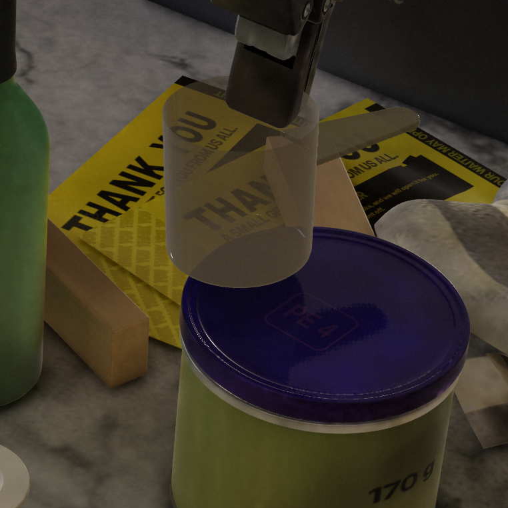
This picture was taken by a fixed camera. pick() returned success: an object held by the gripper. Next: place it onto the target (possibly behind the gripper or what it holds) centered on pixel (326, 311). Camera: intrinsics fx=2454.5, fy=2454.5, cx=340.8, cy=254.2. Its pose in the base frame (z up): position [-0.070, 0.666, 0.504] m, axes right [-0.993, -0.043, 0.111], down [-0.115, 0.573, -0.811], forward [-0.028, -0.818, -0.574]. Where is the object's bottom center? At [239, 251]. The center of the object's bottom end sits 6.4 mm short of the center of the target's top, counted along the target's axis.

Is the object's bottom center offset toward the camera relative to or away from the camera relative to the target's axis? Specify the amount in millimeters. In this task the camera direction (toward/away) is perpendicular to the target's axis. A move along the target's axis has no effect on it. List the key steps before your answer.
Bottom at [239, 251], target at [326, 311]
Gap along the axis ≈ 6.4 mm
Pushed straight on, it lands at [237, 268]
Its miss has a component of 31.9 px away from the camera
Scale that way ≈ 1.97 px/mm
Offset = 31.9 / 1.97 = 16.2 mm
=> 16.2 mm away
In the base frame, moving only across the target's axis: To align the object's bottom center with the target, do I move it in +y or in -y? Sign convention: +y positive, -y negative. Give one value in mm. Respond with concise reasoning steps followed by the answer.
Move right ≈ 28.1 mm, along [-1.00, 0.01, 0.00]
Move away from the camera ≈ -16.2 mm, along [-0.01, -1.00, 0.00]
y: 28.1 × 0.01 + -16.2 × -1.0 = 16.5 mm
=> 16.5
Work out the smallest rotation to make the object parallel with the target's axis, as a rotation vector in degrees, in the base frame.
[-3, -5, 0]
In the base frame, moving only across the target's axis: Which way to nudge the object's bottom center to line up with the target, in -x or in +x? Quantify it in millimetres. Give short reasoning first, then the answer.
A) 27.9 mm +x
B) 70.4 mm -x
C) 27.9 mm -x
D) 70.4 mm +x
Move right ≈ 28.1 mm, along [-1.00, 0.01, 0.00]
Move away from the camera ≈ -16.2 mm, along [-0.01, -1.00, 0.00]
x: 28.1 × -1.0 + -16.2 × -0.01 = -27.9 mm
=> C
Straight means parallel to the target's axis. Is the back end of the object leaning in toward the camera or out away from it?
away
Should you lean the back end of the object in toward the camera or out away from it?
toward
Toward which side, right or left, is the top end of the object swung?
left
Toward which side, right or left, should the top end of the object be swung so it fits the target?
right
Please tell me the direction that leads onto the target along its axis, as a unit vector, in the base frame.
[0.00, 0.00, -1.00]
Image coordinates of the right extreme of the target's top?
[471, 328]
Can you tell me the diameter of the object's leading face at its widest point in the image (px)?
143
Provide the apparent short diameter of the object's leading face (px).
76
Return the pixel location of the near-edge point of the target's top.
[318, 402]
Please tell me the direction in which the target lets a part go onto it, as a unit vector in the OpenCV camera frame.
[-0.11, 0.81, 0.57]
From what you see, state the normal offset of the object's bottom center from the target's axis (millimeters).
32.4
